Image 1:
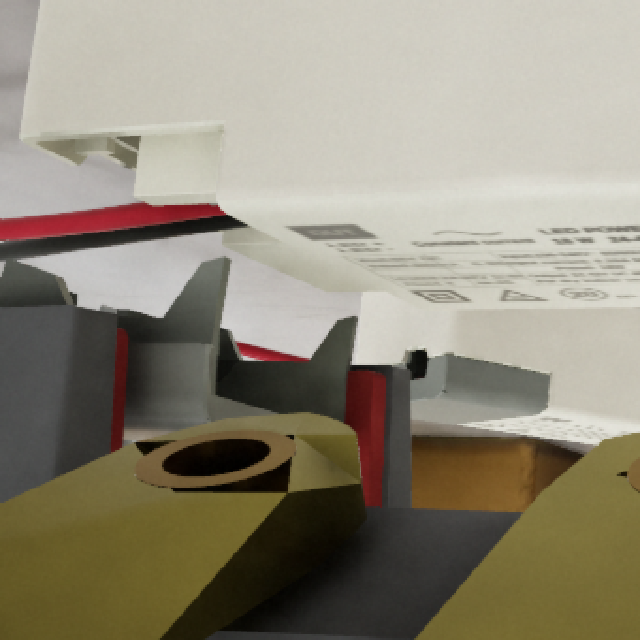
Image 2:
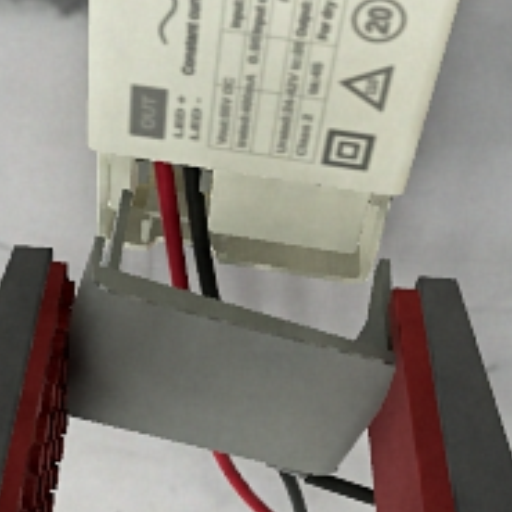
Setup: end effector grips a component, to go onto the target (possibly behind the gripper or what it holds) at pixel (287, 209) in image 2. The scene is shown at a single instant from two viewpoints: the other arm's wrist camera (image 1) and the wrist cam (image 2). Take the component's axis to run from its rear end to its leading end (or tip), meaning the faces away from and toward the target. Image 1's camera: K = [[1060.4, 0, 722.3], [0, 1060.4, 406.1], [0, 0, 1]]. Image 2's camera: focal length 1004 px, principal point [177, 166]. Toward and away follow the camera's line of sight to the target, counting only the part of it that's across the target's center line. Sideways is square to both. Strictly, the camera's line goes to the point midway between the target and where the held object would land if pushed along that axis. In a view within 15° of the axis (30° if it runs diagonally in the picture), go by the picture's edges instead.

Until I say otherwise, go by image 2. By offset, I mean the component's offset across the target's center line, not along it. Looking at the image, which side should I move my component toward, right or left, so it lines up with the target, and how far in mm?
Right, 6.0 mm

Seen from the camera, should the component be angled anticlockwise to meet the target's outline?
Yes

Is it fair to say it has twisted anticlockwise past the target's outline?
No

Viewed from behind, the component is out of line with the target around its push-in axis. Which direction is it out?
Clockwise

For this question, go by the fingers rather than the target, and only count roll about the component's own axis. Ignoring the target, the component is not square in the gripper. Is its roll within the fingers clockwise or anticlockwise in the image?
Clockwise

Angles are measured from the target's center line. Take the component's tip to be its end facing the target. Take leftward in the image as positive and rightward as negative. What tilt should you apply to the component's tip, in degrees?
-4°

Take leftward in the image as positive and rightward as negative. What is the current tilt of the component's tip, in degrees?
4°

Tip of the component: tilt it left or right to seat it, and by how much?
Right by 4°

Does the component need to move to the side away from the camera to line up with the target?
No
